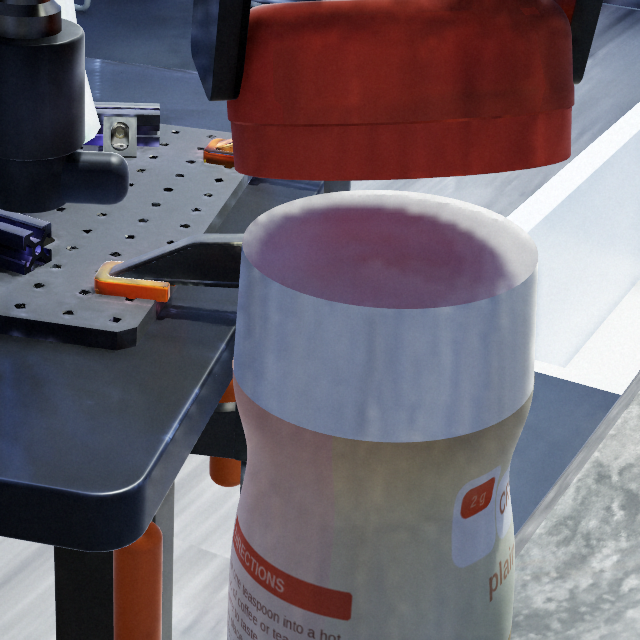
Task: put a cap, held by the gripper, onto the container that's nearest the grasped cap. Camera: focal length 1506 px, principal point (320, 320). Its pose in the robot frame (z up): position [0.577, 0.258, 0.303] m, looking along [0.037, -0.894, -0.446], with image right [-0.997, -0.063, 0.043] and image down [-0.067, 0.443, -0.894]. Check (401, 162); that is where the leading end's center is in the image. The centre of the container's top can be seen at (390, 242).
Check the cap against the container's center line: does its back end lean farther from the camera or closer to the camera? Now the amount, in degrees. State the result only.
Farther, 15°
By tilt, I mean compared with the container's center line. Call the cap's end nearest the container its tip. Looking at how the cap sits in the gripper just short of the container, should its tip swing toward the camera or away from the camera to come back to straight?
Its tip should swing 15° away from the camera.
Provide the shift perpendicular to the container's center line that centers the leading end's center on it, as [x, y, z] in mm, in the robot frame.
[1.2, -0.5, 0.0]
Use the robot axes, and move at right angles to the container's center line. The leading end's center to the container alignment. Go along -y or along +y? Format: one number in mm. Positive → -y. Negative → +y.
0.5
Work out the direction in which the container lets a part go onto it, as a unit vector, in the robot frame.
[0.00, 0.00, -1.00]
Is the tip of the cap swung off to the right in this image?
Yes.
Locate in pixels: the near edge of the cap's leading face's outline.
(395, 180)
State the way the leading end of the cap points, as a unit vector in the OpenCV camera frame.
[0.04, 0.98, 0.19]
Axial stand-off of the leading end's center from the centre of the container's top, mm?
19.1 mm
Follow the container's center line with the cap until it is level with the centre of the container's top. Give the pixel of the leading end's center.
(395, 243)
